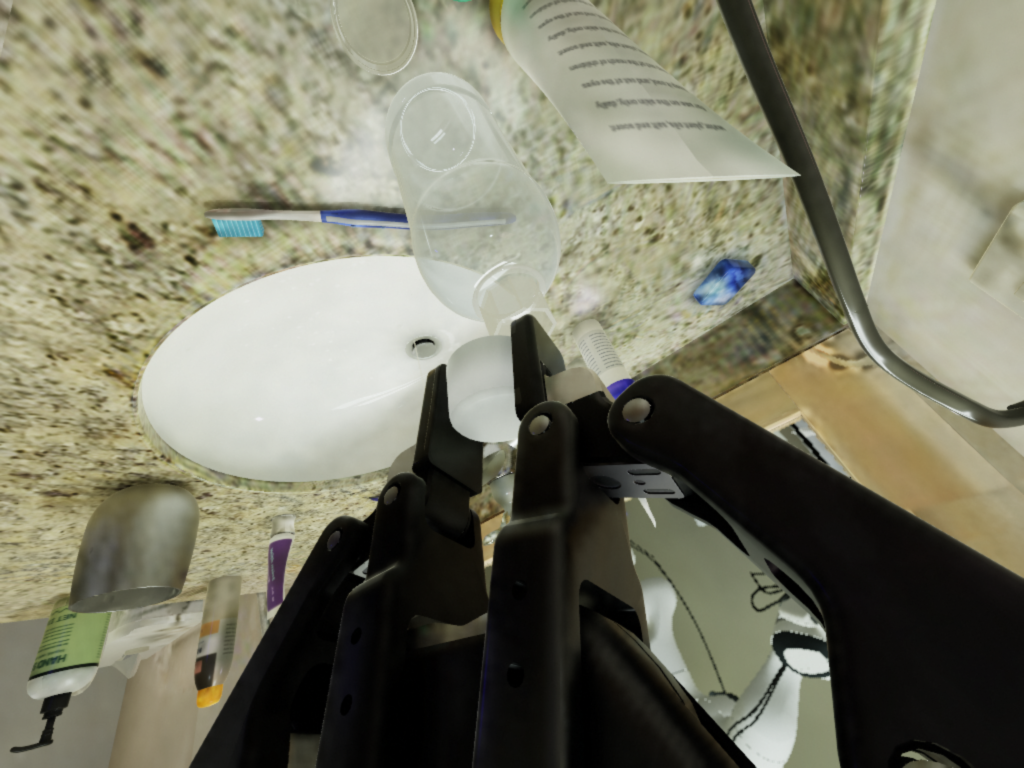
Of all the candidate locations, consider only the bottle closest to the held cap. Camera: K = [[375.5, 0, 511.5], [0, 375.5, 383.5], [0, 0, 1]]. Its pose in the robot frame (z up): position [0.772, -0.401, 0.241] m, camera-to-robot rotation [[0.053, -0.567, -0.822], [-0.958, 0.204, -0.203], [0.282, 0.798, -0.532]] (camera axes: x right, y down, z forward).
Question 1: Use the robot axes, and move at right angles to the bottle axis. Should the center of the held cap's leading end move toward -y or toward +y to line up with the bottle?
-y

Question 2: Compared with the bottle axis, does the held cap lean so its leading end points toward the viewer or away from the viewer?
away

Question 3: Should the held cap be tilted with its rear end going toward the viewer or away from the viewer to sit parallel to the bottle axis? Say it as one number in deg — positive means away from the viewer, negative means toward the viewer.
+6

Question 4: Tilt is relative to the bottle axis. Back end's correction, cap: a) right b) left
a

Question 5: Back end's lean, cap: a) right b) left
b

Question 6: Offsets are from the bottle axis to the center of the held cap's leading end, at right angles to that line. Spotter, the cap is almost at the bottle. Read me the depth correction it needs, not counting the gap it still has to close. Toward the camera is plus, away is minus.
-7 mm

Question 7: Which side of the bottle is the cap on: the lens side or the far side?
the lens side

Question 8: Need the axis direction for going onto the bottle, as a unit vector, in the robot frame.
[0.00, 0.00, -1.00]

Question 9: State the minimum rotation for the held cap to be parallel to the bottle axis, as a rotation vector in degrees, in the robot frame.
[9, -4, 0]

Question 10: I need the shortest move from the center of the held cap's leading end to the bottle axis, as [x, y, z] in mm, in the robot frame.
[-2.7, -15.0, 0.0]

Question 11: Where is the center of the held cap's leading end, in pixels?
(493, 368)

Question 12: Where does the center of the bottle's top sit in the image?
(524, 332)

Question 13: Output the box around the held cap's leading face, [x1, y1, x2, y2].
[446, 334, 538, 396]

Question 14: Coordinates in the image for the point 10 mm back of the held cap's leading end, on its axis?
(496, 393)

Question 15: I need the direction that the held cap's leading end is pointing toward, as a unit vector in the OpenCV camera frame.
[-0.14, -0.78, 0.61]

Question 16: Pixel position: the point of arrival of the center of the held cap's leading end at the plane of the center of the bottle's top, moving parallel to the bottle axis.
(482, 334)

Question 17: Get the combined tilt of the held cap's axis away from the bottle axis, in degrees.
9°
